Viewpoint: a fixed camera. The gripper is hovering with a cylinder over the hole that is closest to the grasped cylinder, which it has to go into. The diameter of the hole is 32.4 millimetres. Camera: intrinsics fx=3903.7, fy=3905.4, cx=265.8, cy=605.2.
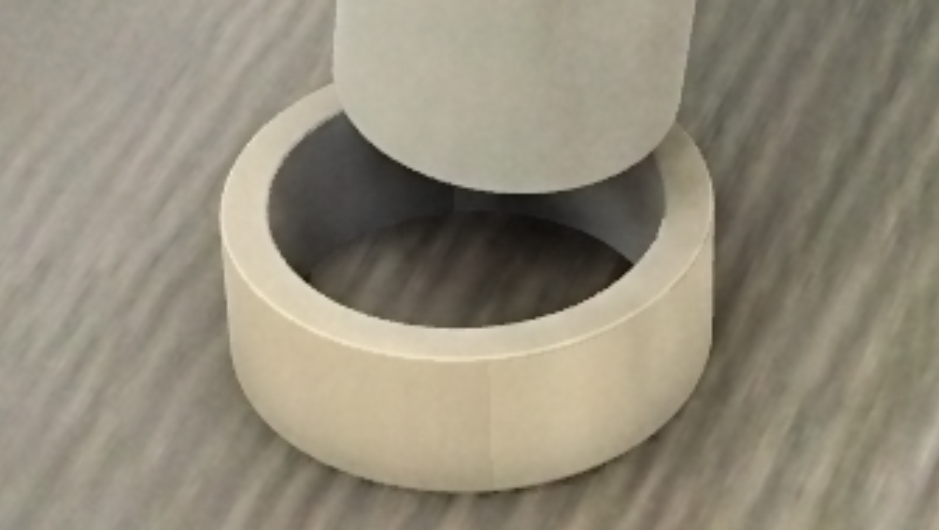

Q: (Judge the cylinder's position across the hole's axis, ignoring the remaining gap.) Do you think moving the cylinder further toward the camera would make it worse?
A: No

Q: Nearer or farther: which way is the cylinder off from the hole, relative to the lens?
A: Farther

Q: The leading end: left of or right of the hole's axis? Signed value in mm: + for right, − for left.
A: +3.7

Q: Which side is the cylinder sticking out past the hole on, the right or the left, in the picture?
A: right

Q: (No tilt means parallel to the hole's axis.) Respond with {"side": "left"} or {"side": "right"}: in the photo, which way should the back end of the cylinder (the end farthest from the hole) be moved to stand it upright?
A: {"side": "left"}

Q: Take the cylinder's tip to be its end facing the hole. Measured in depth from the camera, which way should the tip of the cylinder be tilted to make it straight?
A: Toward the camera

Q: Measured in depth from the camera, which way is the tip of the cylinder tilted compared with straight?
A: Away from the camera
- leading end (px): x=506, y=79
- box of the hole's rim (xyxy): [269, 80, 664, 325]
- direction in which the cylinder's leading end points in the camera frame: [-0.04, 0.67, 0.74]

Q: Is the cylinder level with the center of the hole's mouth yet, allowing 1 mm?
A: no
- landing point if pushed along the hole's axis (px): x=507, y=130
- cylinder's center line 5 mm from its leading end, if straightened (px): x=505, y=29
